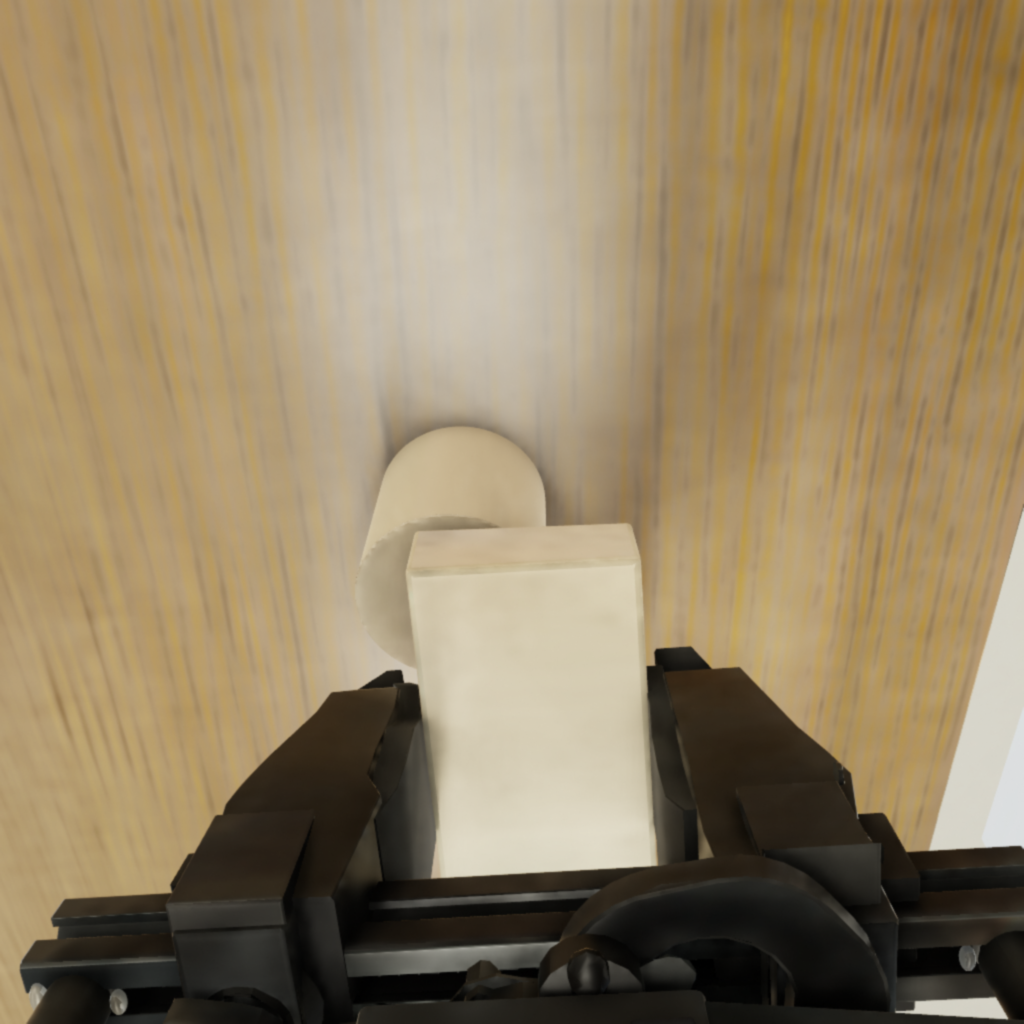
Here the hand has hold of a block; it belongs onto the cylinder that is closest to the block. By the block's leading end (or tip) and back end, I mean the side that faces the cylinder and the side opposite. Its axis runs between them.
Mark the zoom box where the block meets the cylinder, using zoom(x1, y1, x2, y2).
zoom(260, 400, 850, 990)
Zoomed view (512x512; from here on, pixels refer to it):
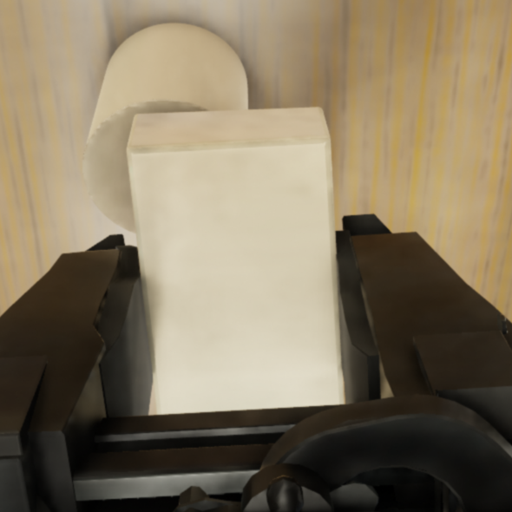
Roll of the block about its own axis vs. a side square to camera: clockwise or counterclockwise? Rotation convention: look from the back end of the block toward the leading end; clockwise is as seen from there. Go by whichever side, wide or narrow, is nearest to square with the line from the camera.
Counterclockwise
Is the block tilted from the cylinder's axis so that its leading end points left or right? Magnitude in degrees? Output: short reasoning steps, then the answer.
Leading end at (242, 275)
10 mm back along its center line: (242, 308)
If it were straight, that would be at (243, 318)
The difference has a component of 1.6 px left
At about 6.24 px/mm, that's 1.6 / 6.24 = 0.3 mm
Its back end leans asin(0.3 / 10) = 2° that way, so its leading end points right
Final answer: 2° right
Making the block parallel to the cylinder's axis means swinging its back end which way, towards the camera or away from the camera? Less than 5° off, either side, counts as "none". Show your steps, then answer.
Leading end at (242, 275)
10 mm back along its center line: (242, 308)
If it were straight, that would be at (243, 318)
The difference has a component of 9.5 px towards the camera
At about 4.58 px/mm, that's 9.5 / 4.58 = 2.1 mm
Its back end leans asin(2.1 / 10) = 12° that way, so its leading end points away from the camera
Final answer: Away
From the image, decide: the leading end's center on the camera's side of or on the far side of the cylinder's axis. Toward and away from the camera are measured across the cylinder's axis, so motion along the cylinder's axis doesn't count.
Far side
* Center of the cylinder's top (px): (165, 173)
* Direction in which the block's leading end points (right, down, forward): [0.03, -0.32, 0.95]
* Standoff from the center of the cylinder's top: 10.9 mm
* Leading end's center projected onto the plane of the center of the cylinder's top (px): (241, 234)
